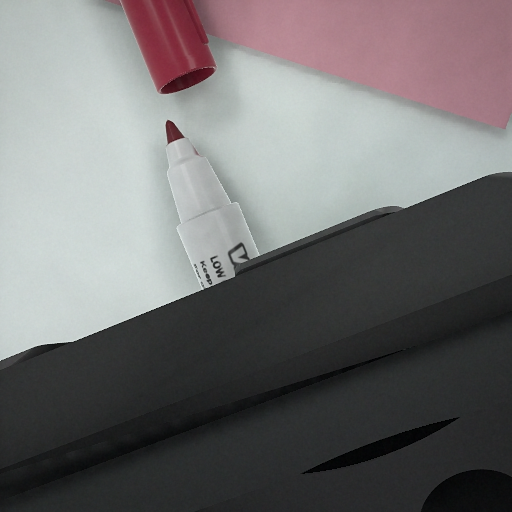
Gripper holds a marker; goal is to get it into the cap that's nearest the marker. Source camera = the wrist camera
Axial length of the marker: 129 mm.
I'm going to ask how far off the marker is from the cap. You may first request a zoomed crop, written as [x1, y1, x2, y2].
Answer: [70, 20, 260, 210]
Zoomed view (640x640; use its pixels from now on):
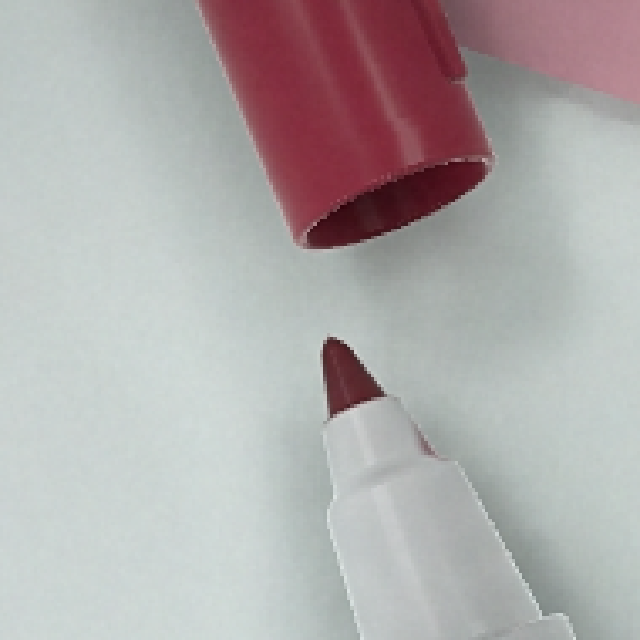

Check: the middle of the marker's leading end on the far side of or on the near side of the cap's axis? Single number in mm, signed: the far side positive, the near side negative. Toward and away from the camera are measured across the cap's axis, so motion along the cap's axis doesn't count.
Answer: 1.4

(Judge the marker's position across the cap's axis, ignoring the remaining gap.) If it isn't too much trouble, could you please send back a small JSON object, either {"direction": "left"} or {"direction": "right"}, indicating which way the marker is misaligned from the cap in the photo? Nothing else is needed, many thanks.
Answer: {"direction": "left"}

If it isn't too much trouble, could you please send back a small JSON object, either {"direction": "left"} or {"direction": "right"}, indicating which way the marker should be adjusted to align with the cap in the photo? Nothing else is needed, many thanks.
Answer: {"direction": "right"}

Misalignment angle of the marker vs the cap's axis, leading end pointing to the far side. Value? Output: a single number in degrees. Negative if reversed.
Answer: 6

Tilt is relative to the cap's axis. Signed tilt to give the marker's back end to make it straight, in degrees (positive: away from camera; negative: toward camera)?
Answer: +6°

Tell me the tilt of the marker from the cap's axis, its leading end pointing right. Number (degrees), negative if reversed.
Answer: 1
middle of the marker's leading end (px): [327, 334]
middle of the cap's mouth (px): [397, 205]
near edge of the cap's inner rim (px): [391, 181]
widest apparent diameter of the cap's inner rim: 192 px
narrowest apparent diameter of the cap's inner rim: 44 px
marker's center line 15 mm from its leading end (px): [408, 527]
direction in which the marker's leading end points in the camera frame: [-0.38, -0.92, -0.05]
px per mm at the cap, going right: 14.1
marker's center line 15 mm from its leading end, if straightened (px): [411, 528]
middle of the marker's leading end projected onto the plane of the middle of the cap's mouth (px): [292, 252]
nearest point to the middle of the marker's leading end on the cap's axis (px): [431, 287]
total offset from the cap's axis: 8.3 mm
